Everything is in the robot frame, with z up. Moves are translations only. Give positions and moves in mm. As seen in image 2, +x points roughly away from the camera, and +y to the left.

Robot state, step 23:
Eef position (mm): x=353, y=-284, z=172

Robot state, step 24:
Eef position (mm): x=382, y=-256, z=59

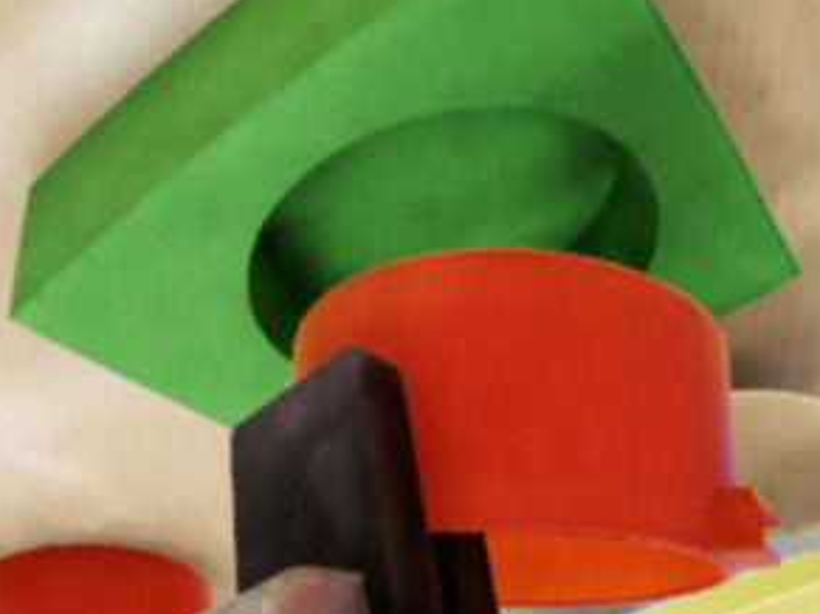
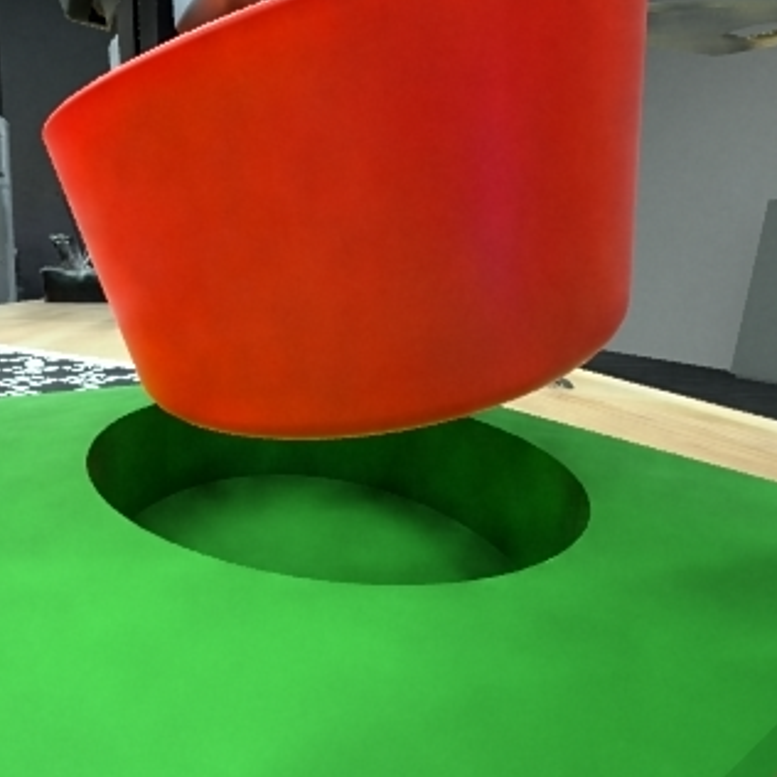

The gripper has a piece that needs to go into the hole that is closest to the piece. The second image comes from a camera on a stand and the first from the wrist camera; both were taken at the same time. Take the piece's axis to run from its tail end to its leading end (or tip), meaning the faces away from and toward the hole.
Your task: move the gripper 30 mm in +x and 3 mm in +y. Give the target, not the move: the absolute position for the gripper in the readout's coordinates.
x=412, y=-253, z=59
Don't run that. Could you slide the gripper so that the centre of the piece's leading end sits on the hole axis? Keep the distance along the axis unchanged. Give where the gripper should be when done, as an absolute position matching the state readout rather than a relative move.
x=380, y=-252, z=59
